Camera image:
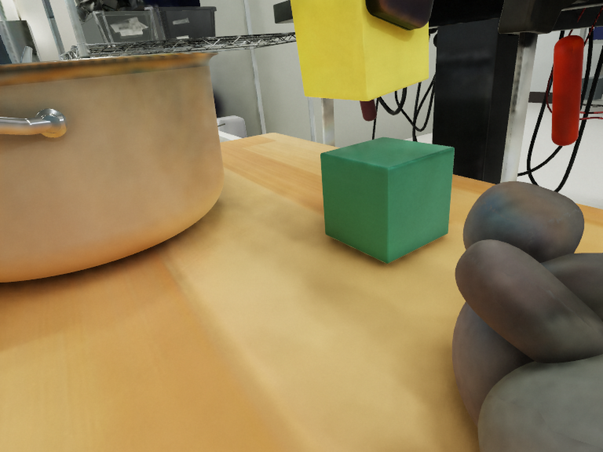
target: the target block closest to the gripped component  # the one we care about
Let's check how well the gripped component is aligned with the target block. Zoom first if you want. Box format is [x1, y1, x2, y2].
[230, 0, 540, 310]
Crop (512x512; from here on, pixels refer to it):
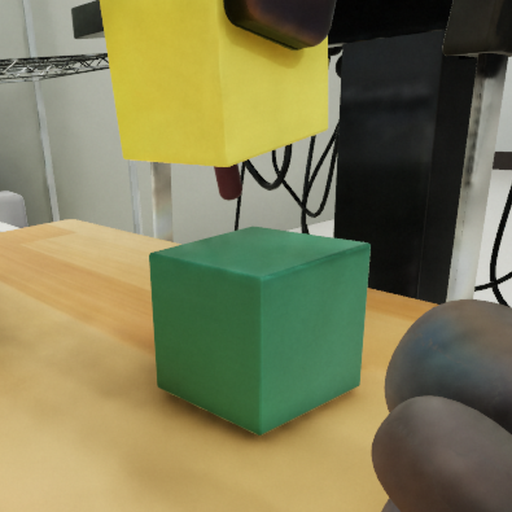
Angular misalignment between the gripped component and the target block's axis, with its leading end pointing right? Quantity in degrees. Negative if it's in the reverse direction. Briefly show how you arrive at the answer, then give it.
Leading end at [222, 145]
20 mm back along its center line: [214, 33]
If it were straight, that would be at [221, 32]
The difference has a component of 6.7 px left
At about 5.51 px/mm, that's 6.7 / 5.51 = 1.2 mm
Its upper end leans asin(1.2 / 20) = 3° that way, so its leading end points right
Final answer: 3
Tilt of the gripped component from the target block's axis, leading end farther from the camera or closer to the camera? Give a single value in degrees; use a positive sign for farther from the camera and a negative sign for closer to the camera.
6
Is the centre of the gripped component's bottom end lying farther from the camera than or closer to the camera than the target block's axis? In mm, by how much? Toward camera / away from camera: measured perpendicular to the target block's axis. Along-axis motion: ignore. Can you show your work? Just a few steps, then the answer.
Leading end at [222, 145], target block at [256, 247]
Gap along the axis ≈ 17.3 mm
Pushed straight on, it lands at [224, 232]
Its miss has a component of 16.1 px farther from the camera
Scale that way ≈ 1.13 px/mm
Offset = 16.1 / 1.13 = 14.2 mm
Final answer: 14.2 mm farther
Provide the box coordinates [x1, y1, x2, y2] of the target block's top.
[145, 225, 373, 278]
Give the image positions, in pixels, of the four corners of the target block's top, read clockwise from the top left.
[145, 252], [253, 225], [373, 242], [261, 278]
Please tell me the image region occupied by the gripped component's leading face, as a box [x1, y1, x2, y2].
[121, 128, 329, 168]
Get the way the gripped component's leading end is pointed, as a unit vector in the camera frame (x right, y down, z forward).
[0.16, 0.86, 0.48]
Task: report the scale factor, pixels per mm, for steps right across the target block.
5.5
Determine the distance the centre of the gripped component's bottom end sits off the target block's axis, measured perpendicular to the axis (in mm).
15.5
